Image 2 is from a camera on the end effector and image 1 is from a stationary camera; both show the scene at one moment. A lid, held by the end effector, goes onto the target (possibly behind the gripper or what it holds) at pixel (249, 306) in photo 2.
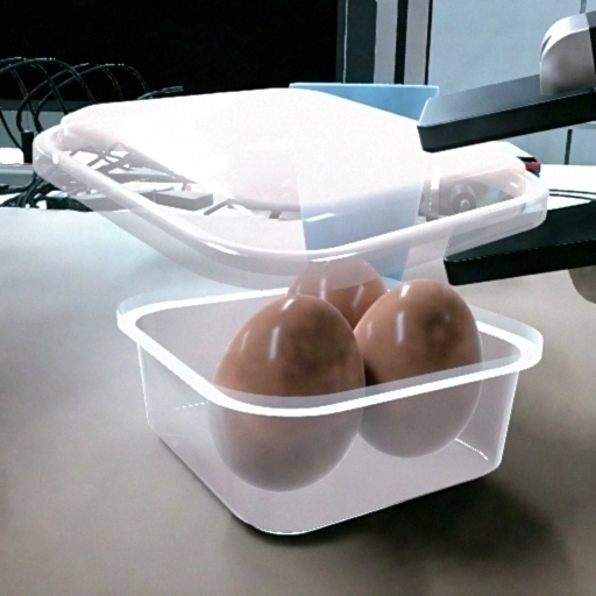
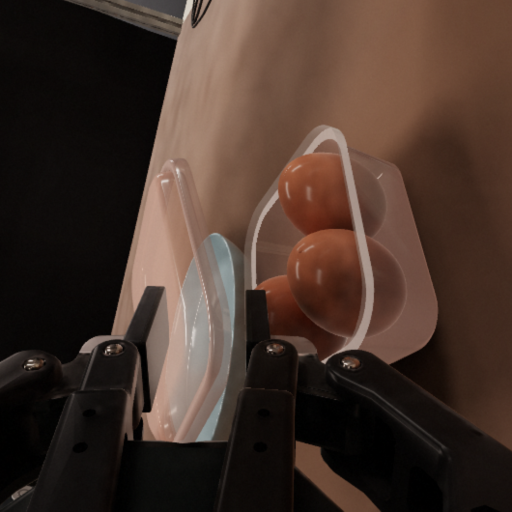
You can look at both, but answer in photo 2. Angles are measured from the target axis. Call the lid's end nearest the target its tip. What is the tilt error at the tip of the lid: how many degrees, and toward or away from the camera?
3° away from the camera
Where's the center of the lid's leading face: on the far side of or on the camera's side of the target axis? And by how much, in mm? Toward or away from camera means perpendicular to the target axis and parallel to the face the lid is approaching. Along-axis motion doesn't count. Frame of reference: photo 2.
3.9 mm to the far side
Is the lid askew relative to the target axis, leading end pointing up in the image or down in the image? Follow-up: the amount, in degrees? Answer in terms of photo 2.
12 deg up
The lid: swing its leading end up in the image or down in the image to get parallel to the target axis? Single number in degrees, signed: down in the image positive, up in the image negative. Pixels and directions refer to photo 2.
12
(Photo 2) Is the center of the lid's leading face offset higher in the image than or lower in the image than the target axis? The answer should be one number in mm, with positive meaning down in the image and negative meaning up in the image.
3.1
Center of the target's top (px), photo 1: (300, 298)
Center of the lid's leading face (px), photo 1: (288, 181)
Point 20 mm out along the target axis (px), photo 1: (302, 222)
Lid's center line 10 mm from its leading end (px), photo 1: (291, 141)
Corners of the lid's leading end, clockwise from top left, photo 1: (1, 151), (302, 115), (583, 212), (259, 316)
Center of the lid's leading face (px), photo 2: (179, 302)
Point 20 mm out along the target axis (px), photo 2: (206, 299)
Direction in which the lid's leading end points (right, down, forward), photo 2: [0.93, 0.02, 0.36]
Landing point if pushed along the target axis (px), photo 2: (245, 312)
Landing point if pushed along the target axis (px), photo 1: (286, 301)
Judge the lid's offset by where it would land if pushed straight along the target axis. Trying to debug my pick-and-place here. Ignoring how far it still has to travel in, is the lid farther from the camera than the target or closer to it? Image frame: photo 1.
Closer
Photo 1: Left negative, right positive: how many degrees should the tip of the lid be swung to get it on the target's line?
4°
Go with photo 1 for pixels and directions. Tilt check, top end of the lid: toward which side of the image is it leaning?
Right
